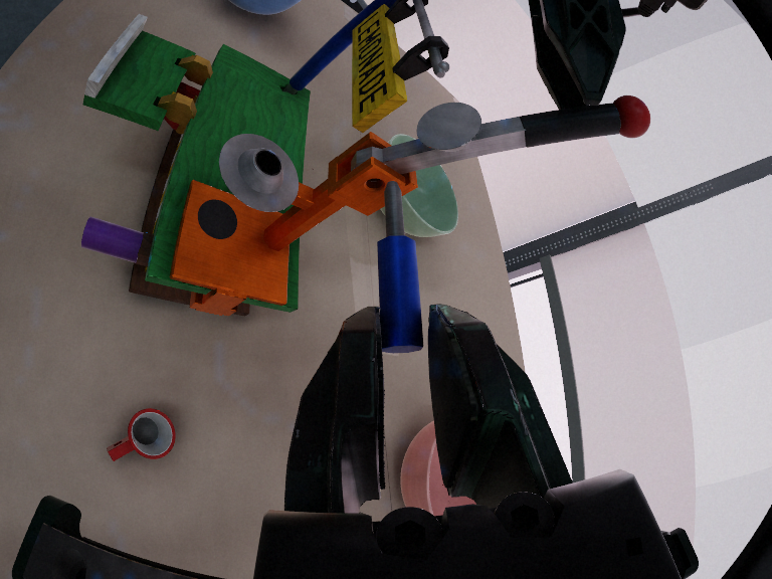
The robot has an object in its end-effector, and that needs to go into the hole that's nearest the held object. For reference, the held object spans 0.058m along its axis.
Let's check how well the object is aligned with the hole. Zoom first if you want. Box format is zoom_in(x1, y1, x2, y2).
zoom_in(320, 90, 480, 250)
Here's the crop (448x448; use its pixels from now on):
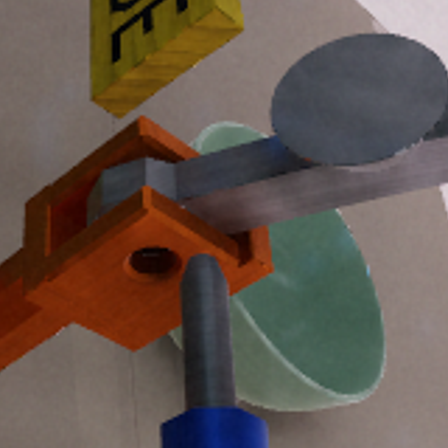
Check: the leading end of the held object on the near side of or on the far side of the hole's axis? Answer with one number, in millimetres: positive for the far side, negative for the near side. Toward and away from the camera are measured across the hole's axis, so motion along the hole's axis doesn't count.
-9.1
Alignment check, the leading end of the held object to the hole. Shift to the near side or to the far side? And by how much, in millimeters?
9.1 mm to the far side
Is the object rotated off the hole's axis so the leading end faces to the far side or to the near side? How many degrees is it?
0°
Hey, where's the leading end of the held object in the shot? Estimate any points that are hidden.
(202, 260)
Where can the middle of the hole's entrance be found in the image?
(153, 264)
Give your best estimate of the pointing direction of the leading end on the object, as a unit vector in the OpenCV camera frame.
[-0.04, -0.94, 0.34]
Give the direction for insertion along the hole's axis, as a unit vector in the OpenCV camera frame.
[-0.06, -0.94, 0.34]
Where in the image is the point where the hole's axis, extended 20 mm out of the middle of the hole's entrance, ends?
(159, 389)
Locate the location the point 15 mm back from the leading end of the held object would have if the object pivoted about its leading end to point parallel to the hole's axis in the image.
(210, 361)
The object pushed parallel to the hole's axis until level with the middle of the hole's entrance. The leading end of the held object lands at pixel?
(198, 219)
